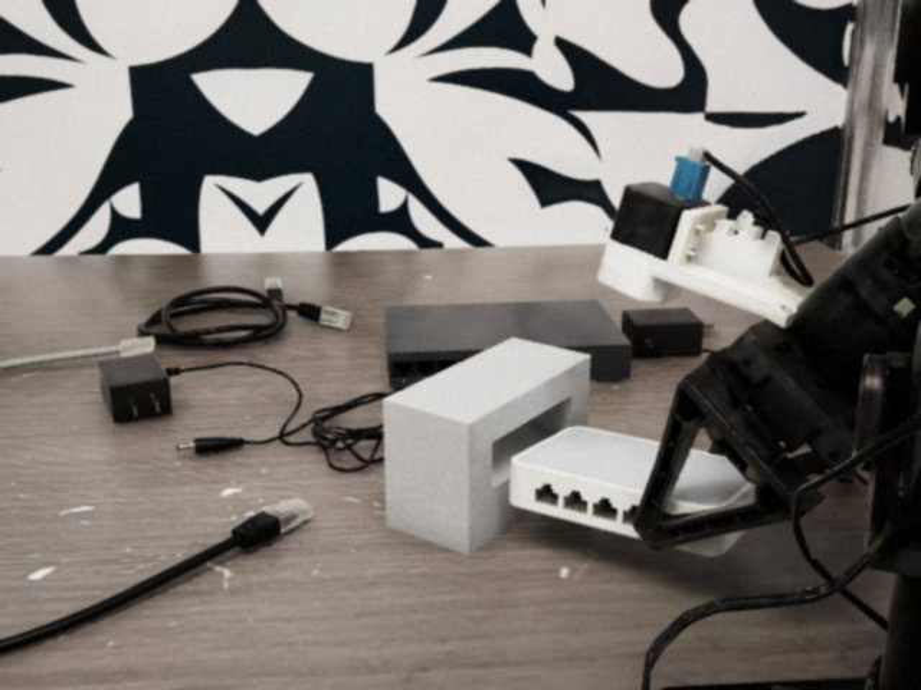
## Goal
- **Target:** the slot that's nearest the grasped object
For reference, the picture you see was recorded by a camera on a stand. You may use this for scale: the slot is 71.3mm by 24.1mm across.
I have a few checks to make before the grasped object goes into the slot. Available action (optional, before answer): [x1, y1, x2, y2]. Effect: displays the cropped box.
[360, 280, 740, 660]
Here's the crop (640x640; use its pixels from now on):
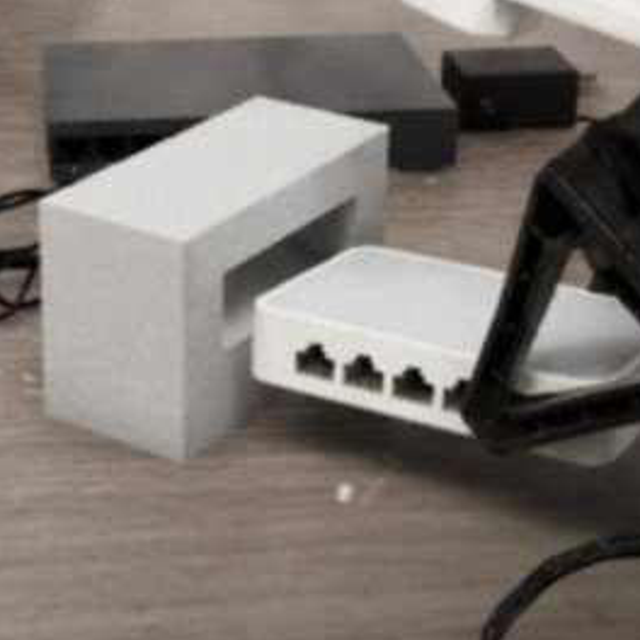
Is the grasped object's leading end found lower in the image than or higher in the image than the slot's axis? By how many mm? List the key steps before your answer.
Leading end at (303, 306), slot at (292, 270)
Gap along the axis ≈ 7.1 mm
Pushed straight in, it lands at (282, 300)
Its miss has a component of 32.1 px down in the image
Scale that way ≈ 3.46 px/mm
Offset = 32.1 / 3.46 = 9.3 mm
So: Lower, 9.3 mm
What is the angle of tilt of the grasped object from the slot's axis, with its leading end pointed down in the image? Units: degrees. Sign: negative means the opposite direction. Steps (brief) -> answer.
Leading end at (303, 306)
50 mm back along its center line: (464, 344)
If it were straight, that would be at (459, 353)
The difference has a component of 10.2 px up in the image
At about 3.69 px/mm, that's 10.2 / 3.69 = 2.8 mm
Its rear end leans asin(2.8 / 50) = 3° that way, so its leading end points down in the image
So: 3
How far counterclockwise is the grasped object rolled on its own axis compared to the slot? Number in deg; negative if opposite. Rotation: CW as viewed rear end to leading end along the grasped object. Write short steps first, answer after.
Across its leading end, its midline runs from (301, 341) to (305, 271)
Matched to the slot, that would run from (303, 340) to (303, 272)
So it's rolled about 6° clockwise
So: -6
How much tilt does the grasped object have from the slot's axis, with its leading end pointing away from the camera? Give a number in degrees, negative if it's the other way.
-2
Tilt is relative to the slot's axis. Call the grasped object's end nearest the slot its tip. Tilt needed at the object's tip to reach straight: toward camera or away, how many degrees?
Away, 2°
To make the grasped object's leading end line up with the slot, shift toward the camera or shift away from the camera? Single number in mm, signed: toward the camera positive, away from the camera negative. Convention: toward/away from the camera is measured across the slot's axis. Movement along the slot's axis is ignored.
-0.8
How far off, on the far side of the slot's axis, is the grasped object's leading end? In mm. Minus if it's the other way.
-0.8
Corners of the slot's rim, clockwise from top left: (223, 273), (356, 194), (354, 267), (222, 353)
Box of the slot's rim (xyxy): [222, 194, 356, 353]
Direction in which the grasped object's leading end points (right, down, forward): [-0.84, -0.15, 0.53]
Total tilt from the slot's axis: 4°
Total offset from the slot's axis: 9.3 mm
